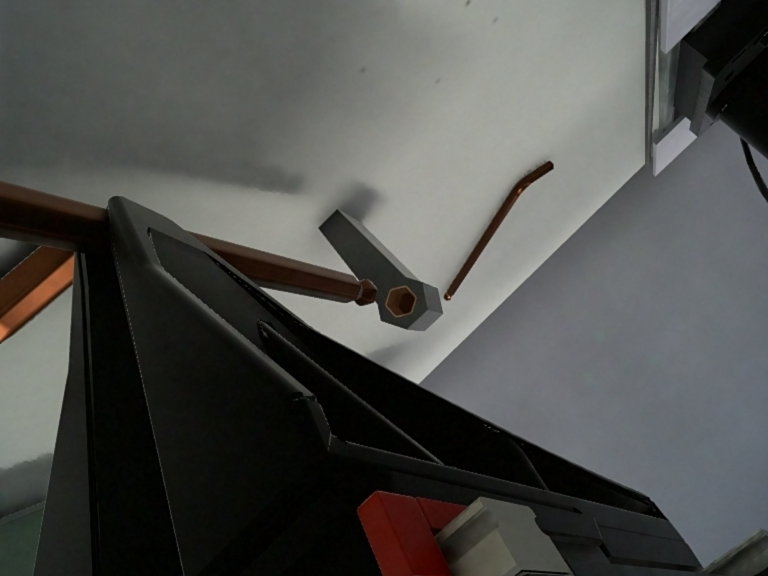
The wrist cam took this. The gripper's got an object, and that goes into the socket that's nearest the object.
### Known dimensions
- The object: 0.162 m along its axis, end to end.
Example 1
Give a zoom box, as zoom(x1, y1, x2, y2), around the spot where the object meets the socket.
zoom(330, 240, 470, 380)
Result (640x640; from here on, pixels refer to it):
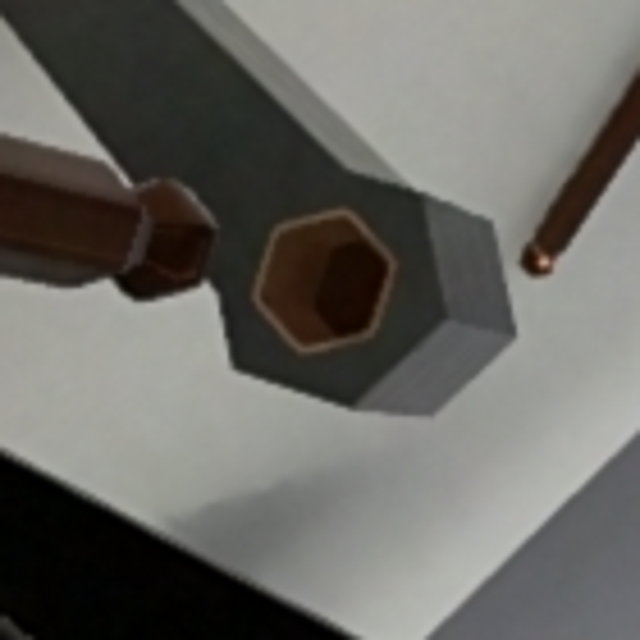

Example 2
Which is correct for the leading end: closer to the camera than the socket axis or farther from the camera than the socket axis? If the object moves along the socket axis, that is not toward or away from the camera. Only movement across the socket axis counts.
farther

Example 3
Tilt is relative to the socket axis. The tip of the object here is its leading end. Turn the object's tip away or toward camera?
away

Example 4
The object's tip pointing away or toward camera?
toward

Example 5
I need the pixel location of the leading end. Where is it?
(184, 248)

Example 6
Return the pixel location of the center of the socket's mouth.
(324, 280)

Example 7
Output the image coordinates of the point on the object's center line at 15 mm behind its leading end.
(67, 220)

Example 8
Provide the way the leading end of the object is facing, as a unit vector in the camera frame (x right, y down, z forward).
[0.48, 0.13, 0.87]

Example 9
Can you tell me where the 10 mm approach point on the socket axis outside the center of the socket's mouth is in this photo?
(289, 272)

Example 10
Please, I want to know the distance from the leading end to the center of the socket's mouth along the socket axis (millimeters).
25.1

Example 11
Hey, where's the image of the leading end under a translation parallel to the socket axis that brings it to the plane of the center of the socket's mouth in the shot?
(282, 272)

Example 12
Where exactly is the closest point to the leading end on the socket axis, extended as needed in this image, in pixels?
(230, 257)
